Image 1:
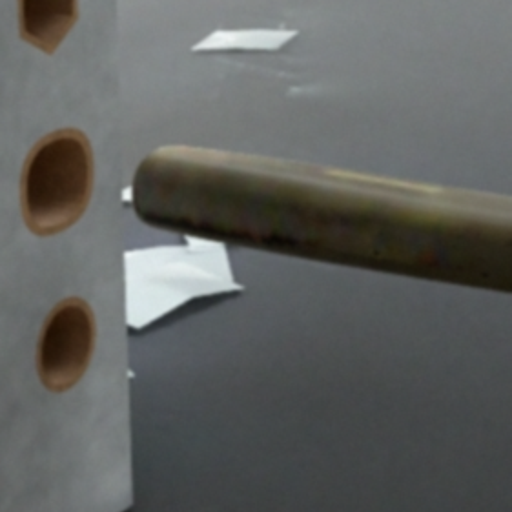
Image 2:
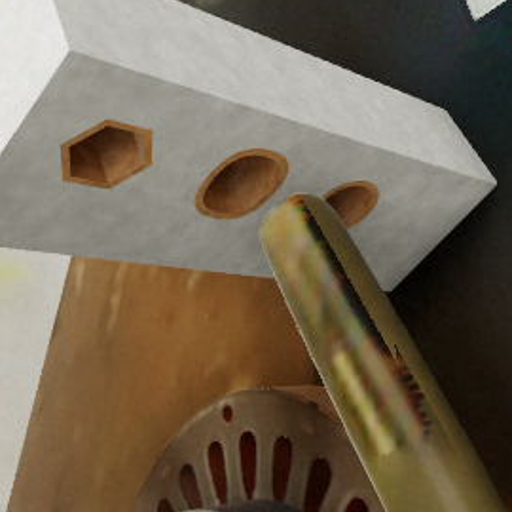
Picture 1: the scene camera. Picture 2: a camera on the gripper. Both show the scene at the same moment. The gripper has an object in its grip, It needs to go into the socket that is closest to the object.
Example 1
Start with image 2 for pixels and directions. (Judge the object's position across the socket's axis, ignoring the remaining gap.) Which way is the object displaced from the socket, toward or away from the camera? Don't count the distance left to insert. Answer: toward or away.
toward
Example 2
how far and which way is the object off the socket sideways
5 mm right
